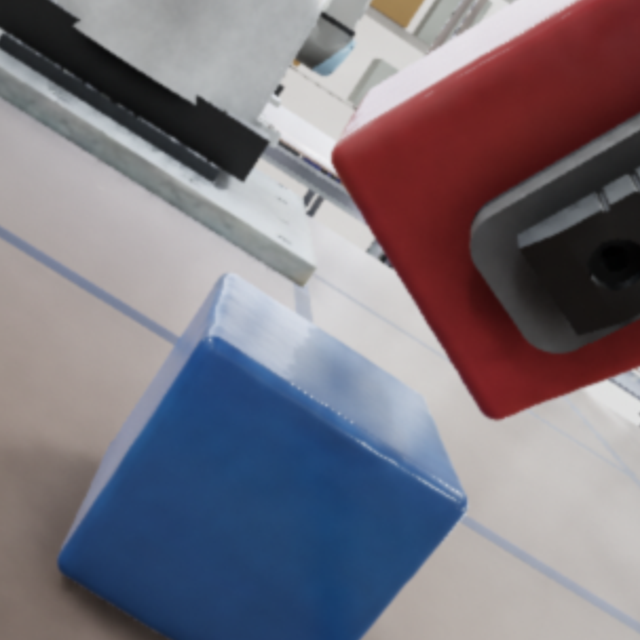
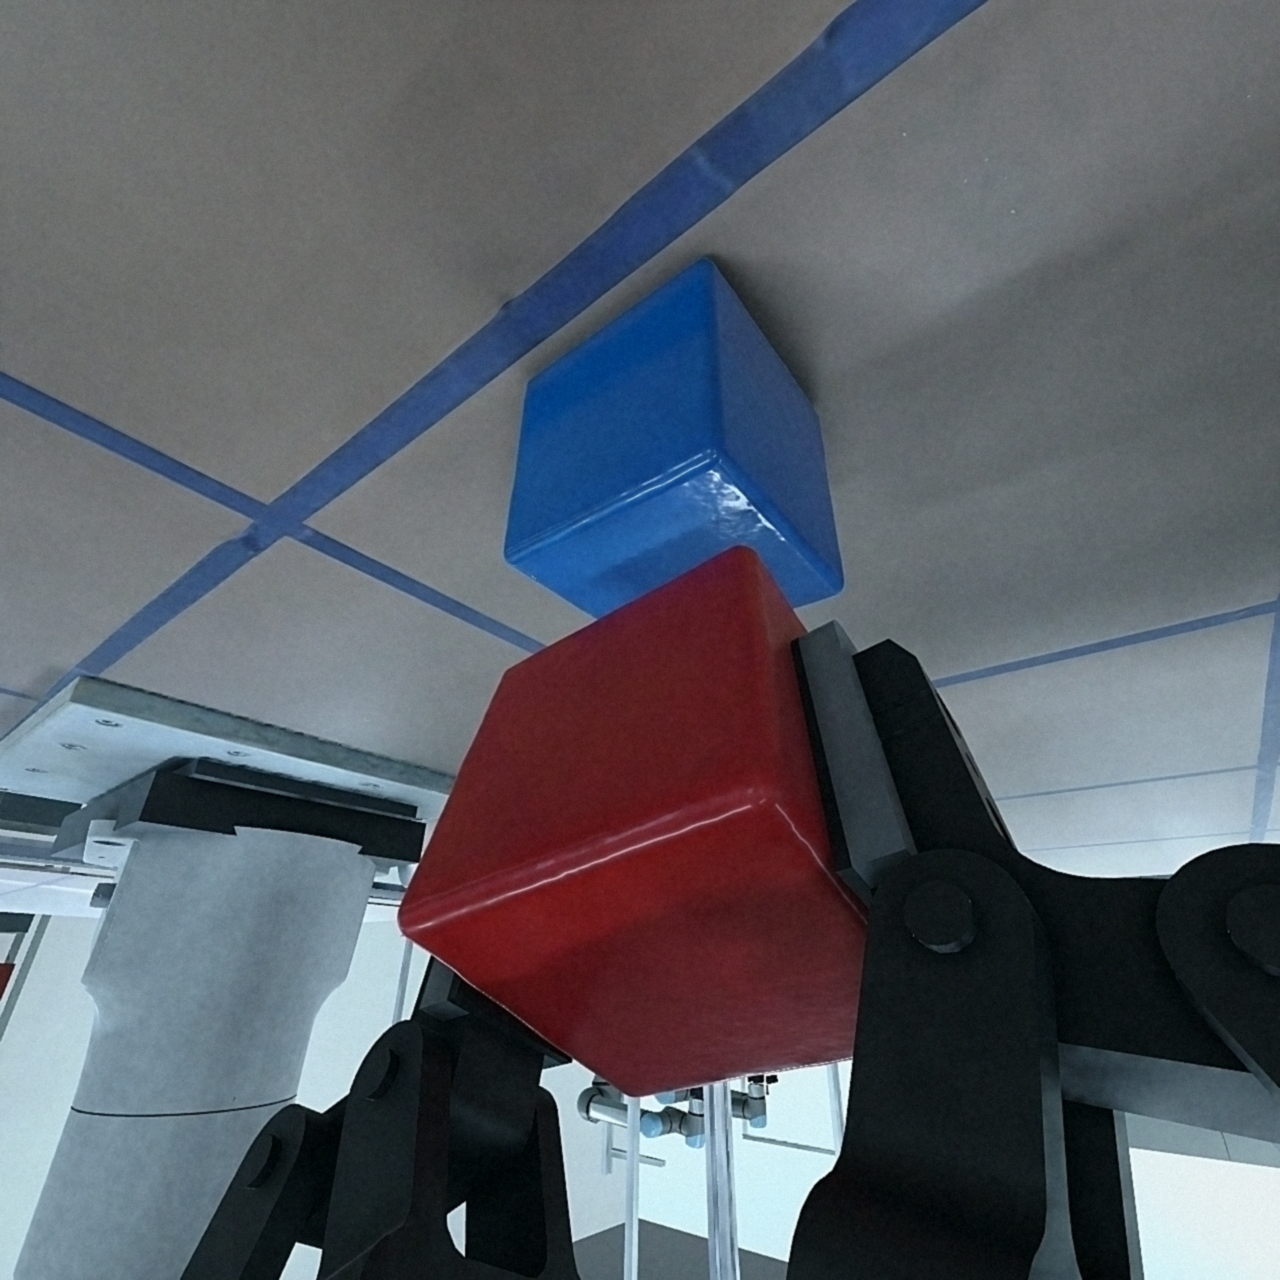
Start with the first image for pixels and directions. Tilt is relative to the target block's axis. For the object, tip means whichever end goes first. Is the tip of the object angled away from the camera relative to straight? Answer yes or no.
yes
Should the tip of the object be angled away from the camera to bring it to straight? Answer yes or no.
no
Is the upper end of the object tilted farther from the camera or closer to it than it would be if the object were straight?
closer
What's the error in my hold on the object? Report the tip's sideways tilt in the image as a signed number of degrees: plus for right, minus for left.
-27°
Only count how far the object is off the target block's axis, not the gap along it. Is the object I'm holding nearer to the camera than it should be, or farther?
It's nearer than it should be.
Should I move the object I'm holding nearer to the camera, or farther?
I should move it farther.
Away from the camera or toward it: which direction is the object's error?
Toward the camera.
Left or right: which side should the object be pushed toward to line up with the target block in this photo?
right
